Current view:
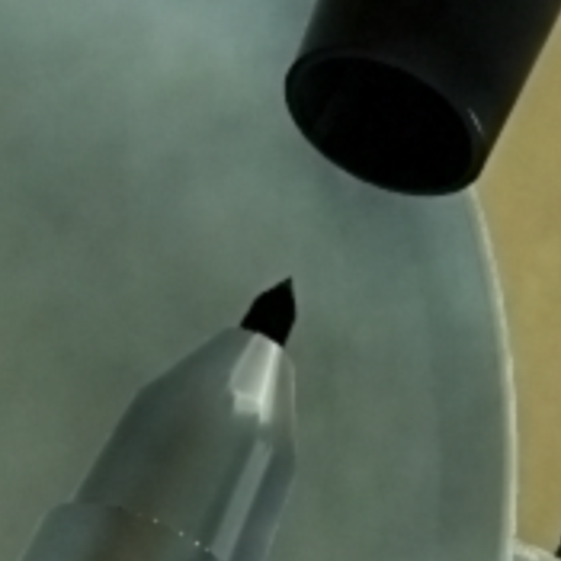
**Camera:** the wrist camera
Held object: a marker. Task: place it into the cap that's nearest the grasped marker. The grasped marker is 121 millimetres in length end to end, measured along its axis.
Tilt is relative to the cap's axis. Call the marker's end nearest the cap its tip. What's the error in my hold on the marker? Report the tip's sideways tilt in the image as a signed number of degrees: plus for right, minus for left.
-2°
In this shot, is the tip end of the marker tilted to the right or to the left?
It's tilted to the left.
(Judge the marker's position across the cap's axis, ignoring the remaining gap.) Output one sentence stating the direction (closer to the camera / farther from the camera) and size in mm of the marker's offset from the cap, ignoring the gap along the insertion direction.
The marker is 2 mm farther from the camera.
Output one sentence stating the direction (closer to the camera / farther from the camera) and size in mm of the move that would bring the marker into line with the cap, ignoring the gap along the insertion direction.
Move it 2 mm closer to the camera.
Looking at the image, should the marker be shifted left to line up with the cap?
No
